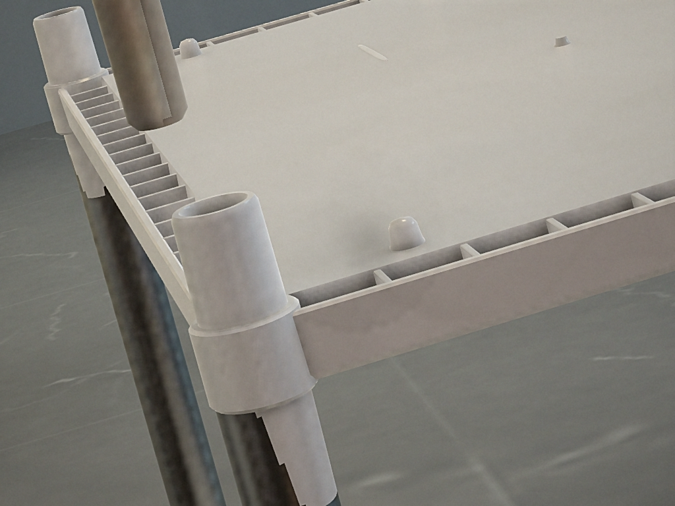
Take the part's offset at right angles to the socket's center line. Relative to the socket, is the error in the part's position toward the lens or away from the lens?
Away from the lens
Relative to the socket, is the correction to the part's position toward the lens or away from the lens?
Toward the lens
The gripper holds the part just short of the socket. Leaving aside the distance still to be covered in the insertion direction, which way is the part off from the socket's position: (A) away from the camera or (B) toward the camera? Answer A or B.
A
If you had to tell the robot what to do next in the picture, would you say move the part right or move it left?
I'd say move it right.
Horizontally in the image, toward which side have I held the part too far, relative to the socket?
The left.
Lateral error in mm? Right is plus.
-6.7 mm
